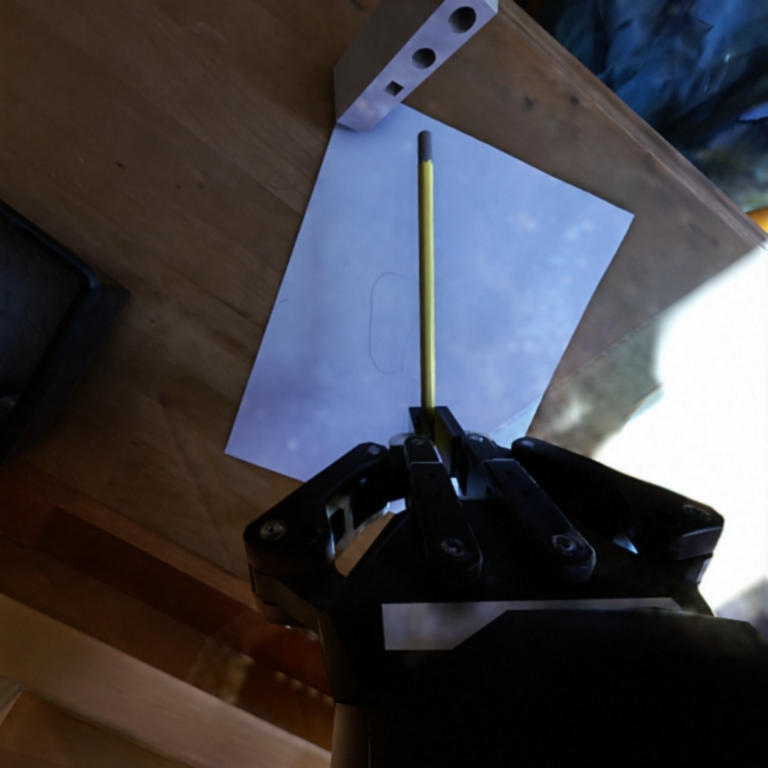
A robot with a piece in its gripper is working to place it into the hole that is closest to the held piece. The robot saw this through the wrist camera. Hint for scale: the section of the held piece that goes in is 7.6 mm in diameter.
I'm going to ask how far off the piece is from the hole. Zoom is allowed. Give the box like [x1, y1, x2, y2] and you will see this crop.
[350, 10, 560, 220]
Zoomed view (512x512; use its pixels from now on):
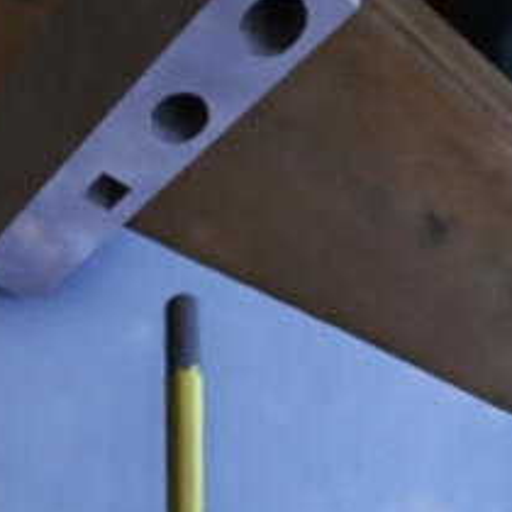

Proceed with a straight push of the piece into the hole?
Not yet. Tilt the piece's rear end 5° away from the camera, pivoting on its leading end. Move the piece 2.7 mm away from the camera. Then slide it straight in.

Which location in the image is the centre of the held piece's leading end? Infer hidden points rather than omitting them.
[182, 303]

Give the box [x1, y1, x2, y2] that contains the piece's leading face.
[164, 290, 199, 316]

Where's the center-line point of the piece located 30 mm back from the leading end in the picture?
[184, 454]

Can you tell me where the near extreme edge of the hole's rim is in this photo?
[179, 92]

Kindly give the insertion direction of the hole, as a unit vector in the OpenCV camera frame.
[-0.03, -0.98, -0.17]

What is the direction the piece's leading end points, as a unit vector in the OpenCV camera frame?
[-0.02, -1.00, -0.08]

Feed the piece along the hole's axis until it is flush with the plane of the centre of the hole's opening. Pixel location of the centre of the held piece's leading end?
[180, 107]

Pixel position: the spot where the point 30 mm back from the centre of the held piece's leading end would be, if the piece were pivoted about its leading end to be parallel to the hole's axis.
[183, 460]

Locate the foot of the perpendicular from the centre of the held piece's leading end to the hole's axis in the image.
[180, 311]
